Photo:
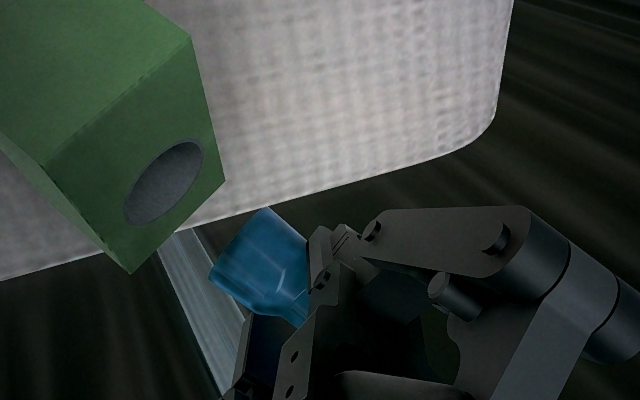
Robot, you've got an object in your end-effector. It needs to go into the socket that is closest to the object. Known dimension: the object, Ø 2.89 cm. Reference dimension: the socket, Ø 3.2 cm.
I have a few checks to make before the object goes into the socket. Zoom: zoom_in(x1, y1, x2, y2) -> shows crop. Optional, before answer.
zoom_in(70, 20, 380, 330)
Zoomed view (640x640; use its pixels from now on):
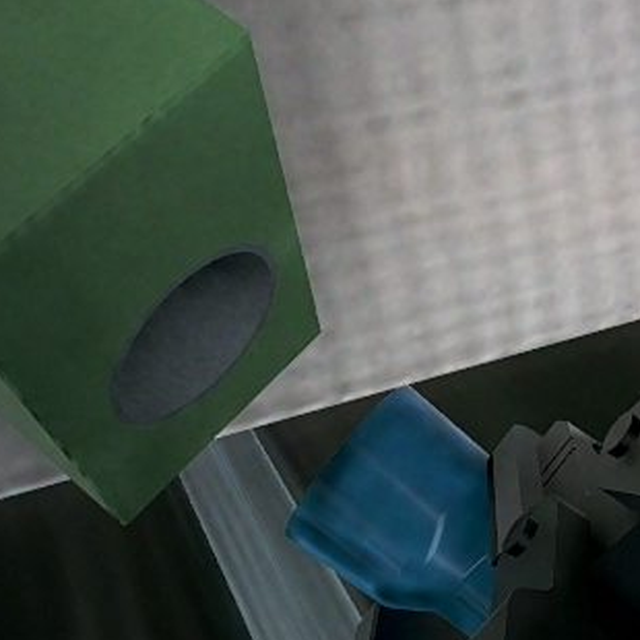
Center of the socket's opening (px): (198, 336)
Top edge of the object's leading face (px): (407, 384)
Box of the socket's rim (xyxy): [117, 251, 271, 418]
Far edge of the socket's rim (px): (231, 364)
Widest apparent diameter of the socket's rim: 207 px
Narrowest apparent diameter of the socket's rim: 93 px
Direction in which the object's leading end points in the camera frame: [-0.79, -0.61, 0.07]
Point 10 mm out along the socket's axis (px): (243, 374)
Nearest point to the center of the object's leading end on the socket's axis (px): (347, 458)
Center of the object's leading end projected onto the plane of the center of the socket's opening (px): (197, 337)

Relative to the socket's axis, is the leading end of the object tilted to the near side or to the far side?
Near side

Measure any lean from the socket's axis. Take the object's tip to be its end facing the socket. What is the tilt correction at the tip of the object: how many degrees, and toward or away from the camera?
10° away from the camera
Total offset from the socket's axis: 0.1 mm
